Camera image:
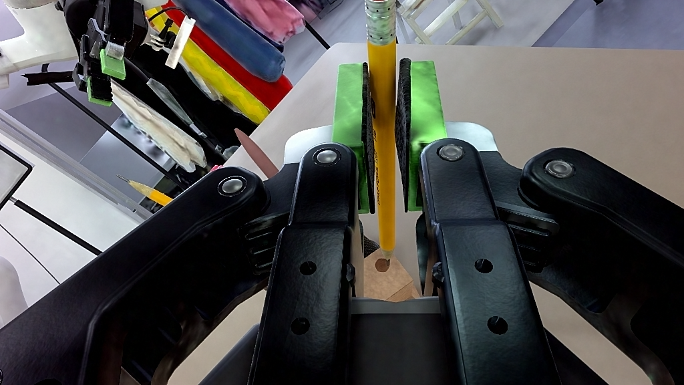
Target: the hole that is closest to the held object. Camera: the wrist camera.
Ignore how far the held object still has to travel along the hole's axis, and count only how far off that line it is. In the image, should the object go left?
Yes

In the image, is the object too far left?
No

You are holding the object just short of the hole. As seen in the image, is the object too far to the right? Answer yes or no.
Yes

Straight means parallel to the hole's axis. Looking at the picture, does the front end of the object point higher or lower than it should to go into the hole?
lower

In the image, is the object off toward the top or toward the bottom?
Bottom
